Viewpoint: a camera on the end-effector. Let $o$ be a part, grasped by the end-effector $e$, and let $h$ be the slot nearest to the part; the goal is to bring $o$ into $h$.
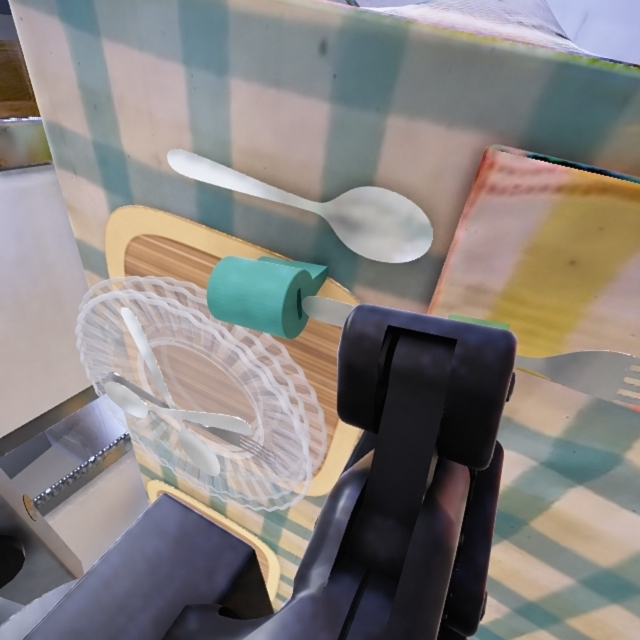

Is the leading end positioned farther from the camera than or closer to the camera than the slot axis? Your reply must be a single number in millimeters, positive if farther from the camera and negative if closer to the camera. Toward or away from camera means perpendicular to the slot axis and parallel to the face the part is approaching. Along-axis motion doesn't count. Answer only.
-3
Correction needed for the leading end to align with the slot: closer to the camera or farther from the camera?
Farther
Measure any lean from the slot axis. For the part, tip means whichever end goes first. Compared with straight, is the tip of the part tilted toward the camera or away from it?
The tip is tilted 6° away from the camera.
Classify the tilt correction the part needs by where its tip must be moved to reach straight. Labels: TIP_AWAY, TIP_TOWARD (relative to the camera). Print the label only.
TIP_TOWARD
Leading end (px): (302, 305)
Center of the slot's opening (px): (299, 304)
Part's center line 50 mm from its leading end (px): (392, 326)
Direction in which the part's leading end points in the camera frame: [-0.87, -0.21, 0.44]
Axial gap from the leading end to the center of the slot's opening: 3 mm
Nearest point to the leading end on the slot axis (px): (304, 306)
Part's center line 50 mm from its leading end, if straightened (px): (394, 326)
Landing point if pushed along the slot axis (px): (297, 304)
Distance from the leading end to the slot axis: 3 mm
